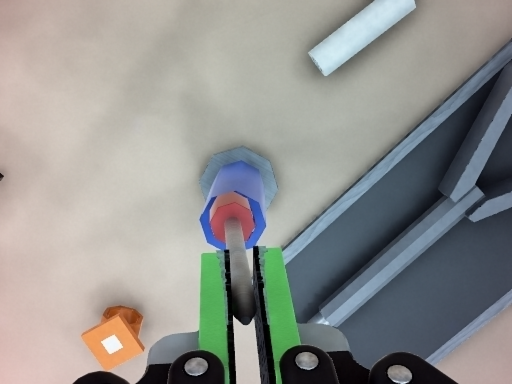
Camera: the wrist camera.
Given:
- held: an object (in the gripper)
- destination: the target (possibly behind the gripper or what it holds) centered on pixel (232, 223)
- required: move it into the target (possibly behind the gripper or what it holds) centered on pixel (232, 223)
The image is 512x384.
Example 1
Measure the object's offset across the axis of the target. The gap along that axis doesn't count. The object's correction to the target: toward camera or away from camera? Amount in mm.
Away from camera, 8.4 mm.

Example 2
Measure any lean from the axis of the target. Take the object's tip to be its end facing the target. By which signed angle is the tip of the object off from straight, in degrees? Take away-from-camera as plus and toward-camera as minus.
+2°

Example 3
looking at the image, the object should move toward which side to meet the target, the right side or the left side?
the right side

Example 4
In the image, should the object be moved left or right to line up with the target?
Right

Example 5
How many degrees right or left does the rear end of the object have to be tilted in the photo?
5° left.

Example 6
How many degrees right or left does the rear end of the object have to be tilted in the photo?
5° left.

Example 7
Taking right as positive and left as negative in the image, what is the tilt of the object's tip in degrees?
-5°
